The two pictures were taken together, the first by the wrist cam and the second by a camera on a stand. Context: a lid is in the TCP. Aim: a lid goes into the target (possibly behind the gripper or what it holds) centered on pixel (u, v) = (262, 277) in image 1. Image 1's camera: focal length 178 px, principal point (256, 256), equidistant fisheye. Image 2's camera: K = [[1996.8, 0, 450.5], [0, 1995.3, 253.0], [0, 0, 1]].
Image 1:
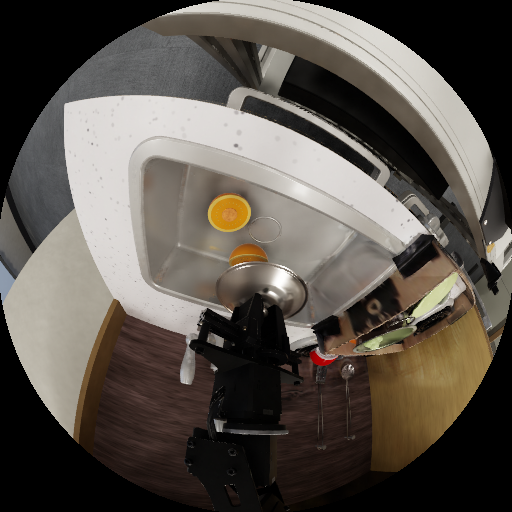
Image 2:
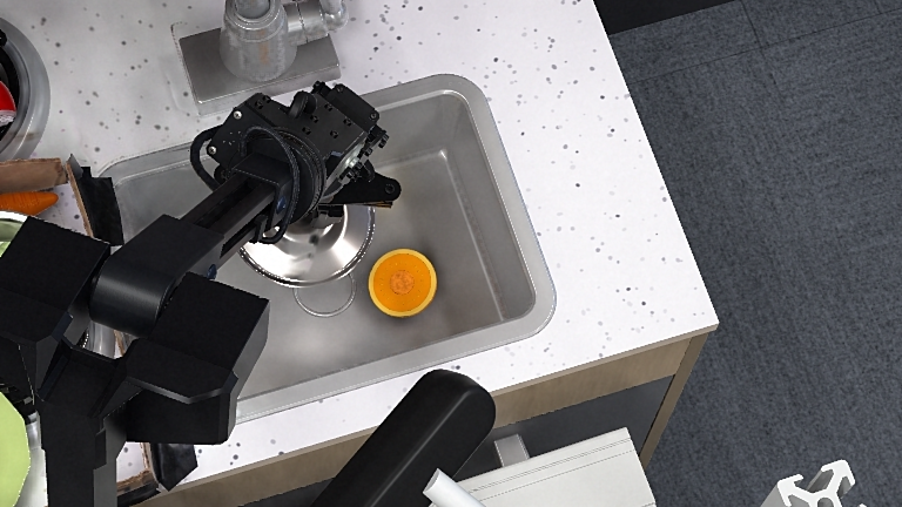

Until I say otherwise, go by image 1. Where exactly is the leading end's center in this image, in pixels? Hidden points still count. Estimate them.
(261, 295)

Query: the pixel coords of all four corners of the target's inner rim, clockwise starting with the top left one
(141, 153), (402, 258), (313, 326), (151, 285)

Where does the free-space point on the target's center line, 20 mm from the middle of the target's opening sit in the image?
(261, 296)

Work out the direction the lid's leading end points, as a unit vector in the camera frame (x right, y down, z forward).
[0.11, -0.60, 0.79]

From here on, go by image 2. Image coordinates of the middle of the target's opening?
(321, 246)

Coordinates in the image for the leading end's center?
(301, 217)

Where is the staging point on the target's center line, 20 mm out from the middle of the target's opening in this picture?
(320, 234)

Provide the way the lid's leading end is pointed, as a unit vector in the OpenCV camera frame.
[-0.15, 0.29, 0.94]

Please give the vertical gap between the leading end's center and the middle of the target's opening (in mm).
7.0 mm

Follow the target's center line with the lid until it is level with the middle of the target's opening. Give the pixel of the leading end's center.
(301, 221)

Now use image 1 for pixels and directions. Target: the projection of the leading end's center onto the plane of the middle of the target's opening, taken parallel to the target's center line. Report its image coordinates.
(261, 289)

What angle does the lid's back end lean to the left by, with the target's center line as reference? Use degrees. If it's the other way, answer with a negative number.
+3

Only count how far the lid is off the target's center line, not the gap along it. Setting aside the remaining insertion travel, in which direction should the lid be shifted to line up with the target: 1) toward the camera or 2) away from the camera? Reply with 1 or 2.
1

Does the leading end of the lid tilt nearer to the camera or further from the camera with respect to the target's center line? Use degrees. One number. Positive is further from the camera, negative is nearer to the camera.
+8

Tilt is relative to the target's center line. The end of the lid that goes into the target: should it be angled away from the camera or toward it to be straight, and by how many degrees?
Toward the camera, 8°

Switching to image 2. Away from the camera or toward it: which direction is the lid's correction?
Toward the camera.

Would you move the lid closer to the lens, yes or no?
Yes
